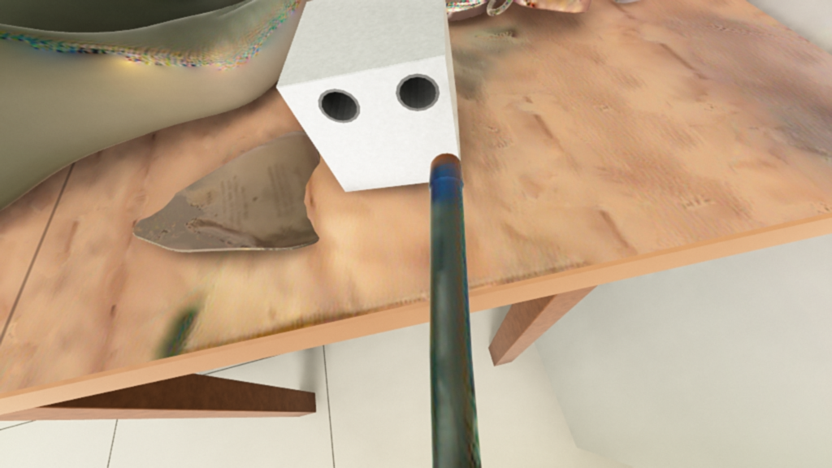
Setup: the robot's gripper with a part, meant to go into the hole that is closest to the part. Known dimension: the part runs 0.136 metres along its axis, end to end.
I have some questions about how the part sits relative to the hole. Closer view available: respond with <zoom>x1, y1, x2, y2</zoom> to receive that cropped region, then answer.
<zoom>240, 0, 540, 300</zoom>
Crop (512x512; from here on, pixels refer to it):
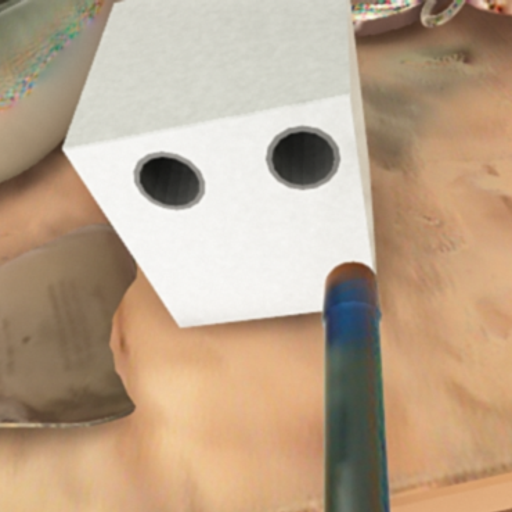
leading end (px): [351, 274]
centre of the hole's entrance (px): [303, 159]
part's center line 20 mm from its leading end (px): [354, 385]
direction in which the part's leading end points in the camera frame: [0.02, -0.87, 0.49]
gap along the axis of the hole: 31 mm
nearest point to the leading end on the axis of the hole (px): [299, 288]
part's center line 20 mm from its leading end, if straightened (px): [355, 385]
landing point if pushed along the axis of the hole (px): [346, 143]
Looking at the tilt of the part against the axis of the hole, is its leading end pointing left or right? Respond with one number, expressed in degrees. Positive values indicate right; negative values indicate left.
0
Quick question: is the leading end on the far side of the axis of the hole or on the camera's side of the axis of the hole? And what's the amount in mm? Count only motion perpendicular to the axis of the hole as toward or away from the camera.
3 mm to the camera's side
